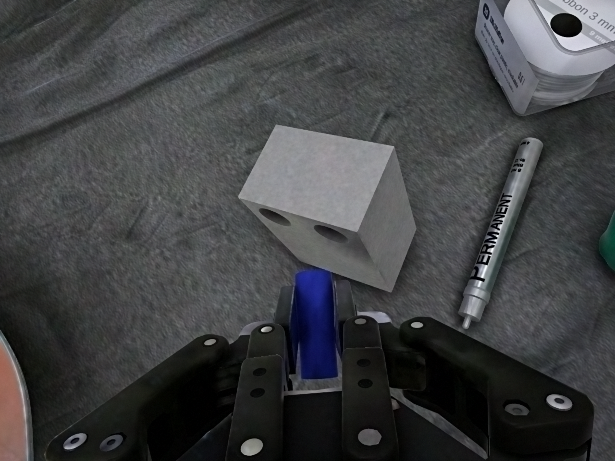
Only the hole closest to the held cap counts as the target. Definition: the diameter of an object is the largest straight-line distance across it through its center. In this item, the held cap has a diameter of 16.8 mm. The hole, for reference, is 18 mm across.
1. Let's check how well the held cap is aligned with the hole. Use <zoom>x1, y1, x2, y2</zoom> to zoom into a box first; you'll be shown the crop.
<zoom>150, 170, 400, 420</zoom>
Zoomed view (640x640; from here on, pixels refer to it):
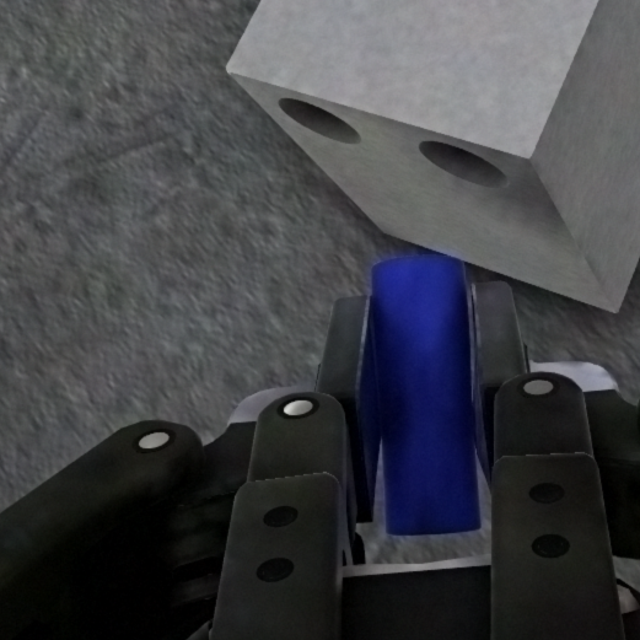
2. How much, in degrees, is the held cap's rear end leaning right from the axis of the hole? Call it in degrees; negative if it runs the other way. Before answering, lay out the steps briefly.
Leading end at [417, 263]
30 mm back along its center line: [427, 437]
If it were straight, that would be at [346, 421]
The difference has a component of 81.1 px right
At about 5.9 px/mm, that's 81.1 / 5.9 = 13.7 mm
Its rear end leans asin(13.7 / 30) = 27° that way, so its leading end points left
=> 27
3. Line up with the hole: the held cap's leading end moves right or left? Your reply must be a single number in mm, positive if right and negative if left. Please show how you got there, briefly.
Leading end at [417, 263], hole at [463, 165]
Gap along the axis ≈ 20.0 mm
Pushed straight in, it lands at [461, 164]
Its miss has a component of 2.1 px left
Scale that way ≈ 5.5 px/mm
Offset = 2.1 / 5.5 = 0.4 mm
=> 0.4
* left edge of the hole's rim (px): [418, 144]
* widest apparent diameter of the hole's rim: 99 px
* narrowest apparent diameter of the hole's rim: 27 px
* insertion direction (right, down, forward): [0.41, -0.87, 0.26]
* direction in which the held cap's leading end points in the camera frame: [-0.06, -0.96, 0.27]
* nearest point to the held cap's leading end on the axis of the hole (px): [419, 264]
